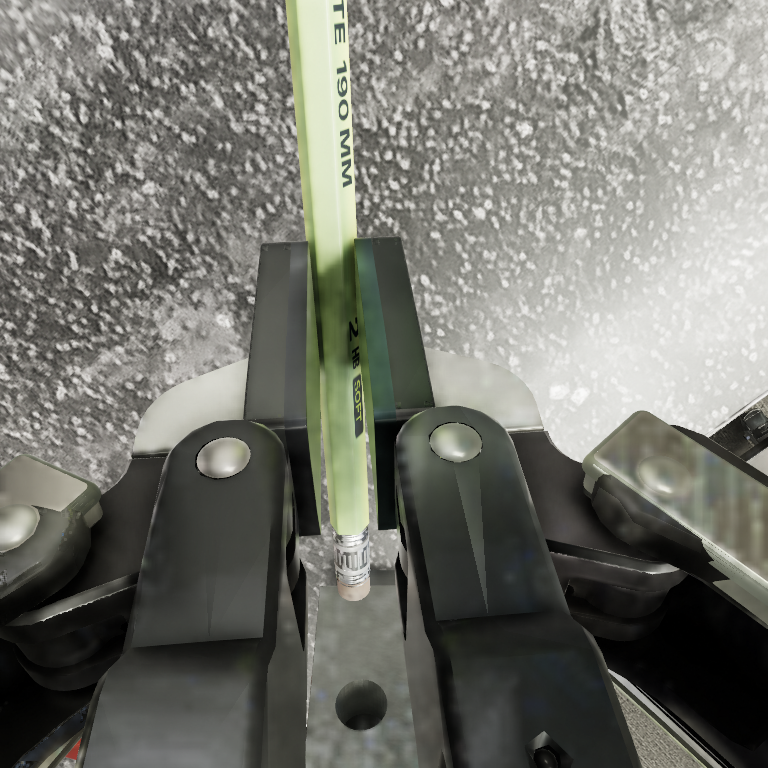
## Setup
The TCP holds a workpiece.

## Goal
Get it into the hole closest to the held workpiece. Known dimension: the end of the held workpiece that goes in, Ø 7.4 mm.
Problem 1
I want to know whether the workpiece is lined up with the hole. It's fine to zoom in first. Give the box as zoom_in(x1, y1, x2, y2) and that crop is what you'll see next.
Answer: zoom_in(160, 360, 560, 760)
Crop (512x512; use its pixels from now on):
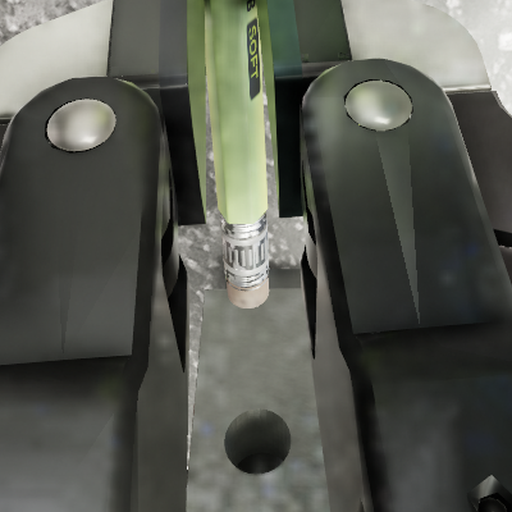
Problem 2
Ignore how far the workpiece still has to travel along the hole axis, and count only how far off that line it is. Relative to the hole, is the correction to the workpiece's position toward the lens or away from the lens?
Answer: Toward the lens
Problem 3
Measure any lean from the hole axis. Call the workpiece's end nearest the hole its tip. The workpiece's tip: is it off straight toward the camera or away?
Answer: Toward, by 4°.
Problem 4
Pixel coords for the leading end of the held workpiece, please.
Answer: (248, 293)
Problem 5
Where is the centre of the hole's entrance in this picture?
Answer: (257, 440)
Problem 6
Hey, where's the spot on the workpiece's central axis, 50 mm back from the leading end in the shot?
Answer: (232, 41)
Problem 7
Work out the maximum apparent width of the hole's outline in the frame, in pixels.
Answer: 67 px
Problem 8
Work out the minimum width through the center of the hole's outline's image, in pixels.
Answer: 64 px
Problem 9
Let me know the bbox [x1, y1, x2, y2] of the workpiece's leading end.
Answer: [227, 277, 269, 310]
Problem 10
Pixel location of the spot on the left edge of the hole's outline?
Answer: (224, 444)
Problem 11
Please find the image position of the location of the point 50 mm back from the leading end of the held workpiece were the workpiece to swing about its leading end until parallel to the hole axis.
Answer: (230, 58)
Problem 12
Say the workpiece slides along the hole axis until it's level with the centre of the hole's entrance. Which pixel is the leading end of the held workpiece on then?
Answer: (257, 405)
